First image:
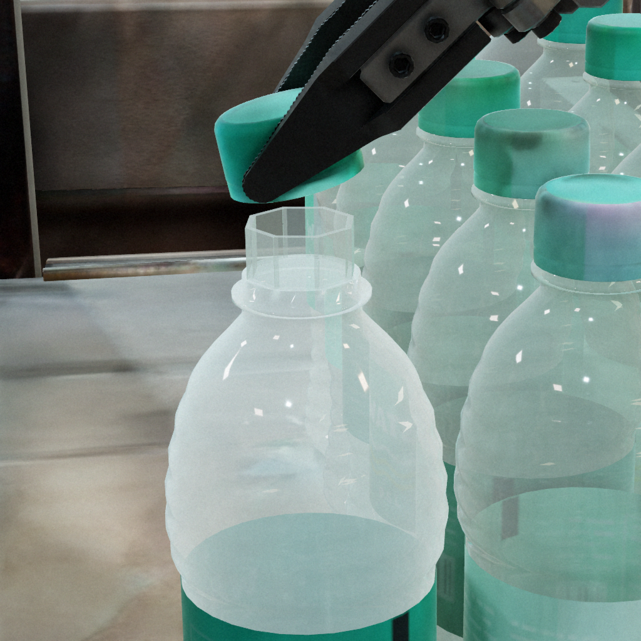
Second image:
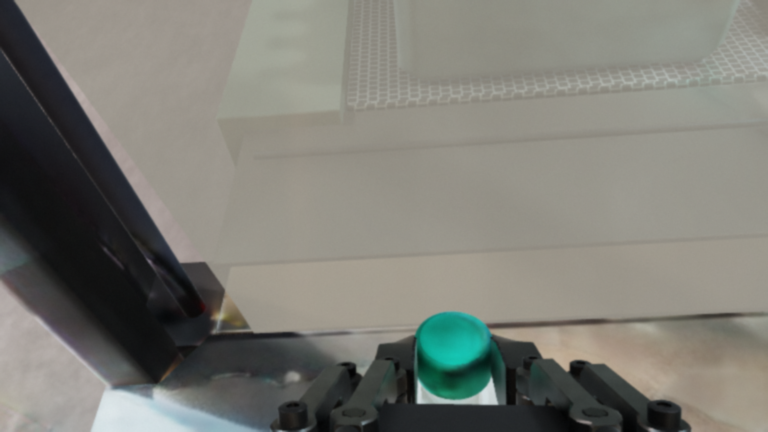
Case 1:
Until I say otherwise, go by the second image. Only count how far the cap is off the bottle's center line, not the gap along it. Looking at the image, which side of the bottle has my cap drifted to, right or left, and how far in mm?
Right, 0.9 mm
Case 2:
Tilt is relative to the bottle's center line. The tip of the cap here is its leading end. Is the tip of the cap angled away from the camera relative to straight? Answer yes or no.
no
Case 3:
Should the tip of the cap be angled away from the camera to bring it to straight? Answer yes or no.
yes
